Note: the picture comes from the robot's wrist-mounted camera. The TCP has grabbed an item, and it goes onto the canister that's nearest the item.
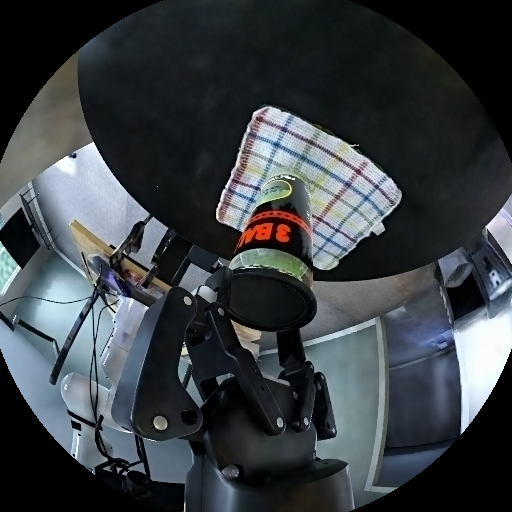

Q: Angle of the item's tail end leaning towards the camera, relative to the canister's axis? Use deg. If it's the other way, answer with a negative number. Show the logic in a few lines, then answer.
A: Leading end at (264, 303)
10 mm back along its center line: (262, 314)
If it were straight, that would be at (261, 314)
The difference has a component of 0.4 px closer to the camera
At about 0.57 px/mm, that's 0.4 / 0.57 = 0.7 mm
Its tail end leans asin(0.7 / 10) = 4° that way, so its leading end points farther from the camera
Answer: +4
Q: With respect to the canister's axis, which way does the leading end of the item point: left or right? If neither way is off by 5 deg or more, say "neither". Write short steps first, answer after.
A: Leading end at (264, 303)
10 mm back along its center line: (262, 314)
If it were straight, that would be at (261, 314)
The difference has a component of 0.1 px right
At about 1.33 px/mm, that's 0.1 / 1.33 = 0.1 mm
Its tail end leans asin(0.1 / 10) = 1° that way, so its leading end points left
Answer: neither
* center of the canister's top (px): (265, 298)
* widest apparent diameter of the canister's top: 94 px
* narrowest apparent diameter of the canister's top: 49 px
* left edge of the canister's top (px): (220, 288)
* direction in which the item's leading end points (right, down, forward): [0.20, -0.66, 0.72]
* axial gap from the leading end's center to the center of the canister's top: 4.8 mm
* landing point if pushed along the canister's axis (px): (265, 298)
